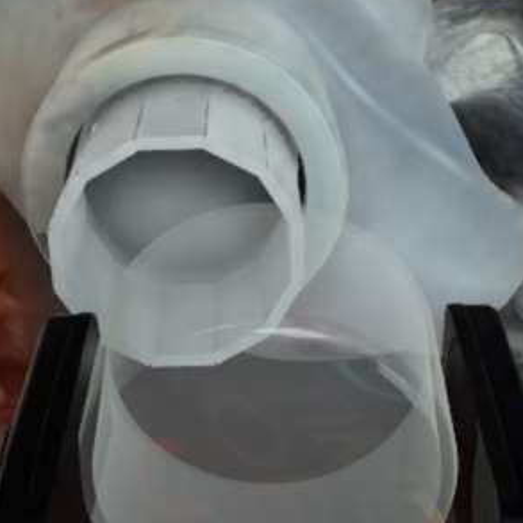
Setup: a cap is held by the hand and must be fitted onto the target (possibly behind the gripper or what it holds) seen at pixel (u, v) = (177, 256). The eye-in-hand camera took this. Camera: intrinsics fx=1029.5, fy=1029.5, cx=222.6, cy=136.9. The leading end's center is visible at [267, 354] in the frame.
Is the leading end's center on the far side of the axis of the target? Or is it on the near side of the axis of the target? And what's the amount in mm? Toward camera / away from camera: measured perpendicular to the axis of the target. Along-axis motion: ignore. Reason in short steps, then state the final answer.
Leading end at [267, 354], target at [177, 256]
Gap along the axis ≈ 19.4 mm
Pushed straight on, it lands at [263, 286]
Its miss has a component of 26.7 px to the far side
Scale that way ≈ 5.82 px/mm
Offset = 26.7 / 5.82 = 4.6 mm
So: Far side, 4.6 mm
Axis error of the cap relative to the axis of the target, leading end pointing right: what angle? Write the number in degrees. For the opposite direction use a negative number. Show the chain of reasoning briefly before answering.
Leading end at [267, 354]
20 mm back along its center line: [267, 450]
If it were straight, that would be at [271, 444]
The difference has a component of 3.8 px left
At about 8.42 px/mm, that's 3.8 / 8.42 = 0.5 mm
Its tail end leans asin(0.5 / 20) = 1° that way, so its leading end points right
So: 1
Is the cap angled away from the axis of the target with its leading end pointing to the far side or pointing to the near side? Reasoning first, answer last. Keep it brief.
Leading end at [267, 354]
20 mm back along its center line: [267, 450]
If it were straight, that would be at [271, 444]
The difference has a component of 5.7 px to the far side
At about 7.05 px/mm, that's 5.7 / 7.05 = 0.8 mm
Its tail end leans asin(0.8 / 20) = 2° that way, so its leading end points to the near side
So: Near side
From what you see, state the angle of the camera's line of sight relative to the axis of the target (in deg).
27 degrees
